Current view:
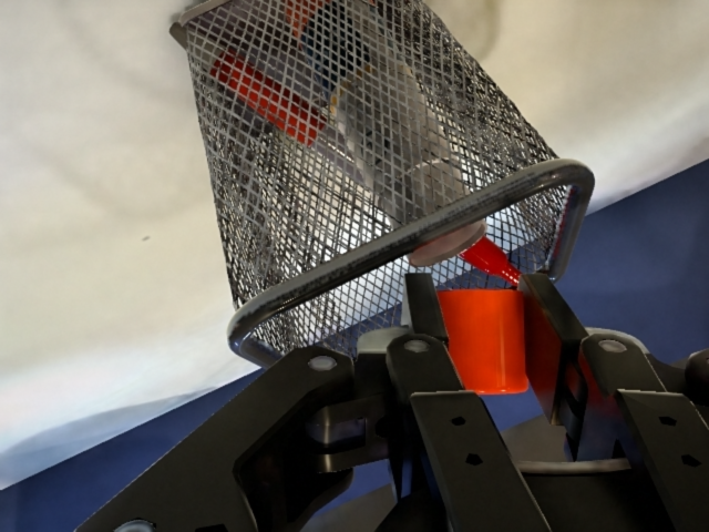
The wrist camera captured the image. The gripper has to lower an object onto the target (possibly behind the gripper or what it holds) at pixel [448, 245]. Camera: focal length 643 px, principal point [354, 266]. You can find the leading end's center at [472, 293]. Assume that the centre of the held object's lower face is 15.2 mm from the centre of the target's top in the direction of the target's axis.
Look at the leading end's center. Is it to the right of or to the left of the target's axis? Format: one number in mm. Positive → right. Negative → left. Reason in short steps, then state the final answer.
Leading end at [472, 293], target at [448, 245]
Gap along the axis ≈ 15.2 mm
Pushed straight on, it lands at [447, 245]
Its miss has a component of 0.7 px left
Scale that way ≈ 3.7 px/mm
Offset = 0.7 / 3.7 = 0.2 mm
Answer: -0.2

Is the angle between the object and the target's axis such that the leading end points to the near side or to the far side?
Near side

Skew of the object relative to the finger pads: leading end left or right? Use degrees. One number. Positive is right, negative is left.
0

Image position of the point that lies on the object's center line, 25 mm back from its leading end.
[475, 389]

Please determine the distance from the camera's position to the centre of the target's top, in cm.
17.7 cm

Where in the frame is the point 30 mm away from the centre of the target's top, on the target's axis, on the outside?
[498, 343]

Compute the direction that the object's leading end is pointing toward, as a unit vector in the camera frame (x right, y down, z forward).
[0.00, -0.99, 0.13]

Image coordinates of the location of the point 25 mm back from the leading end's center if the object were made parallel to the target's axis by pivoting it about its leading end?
[516, 380]
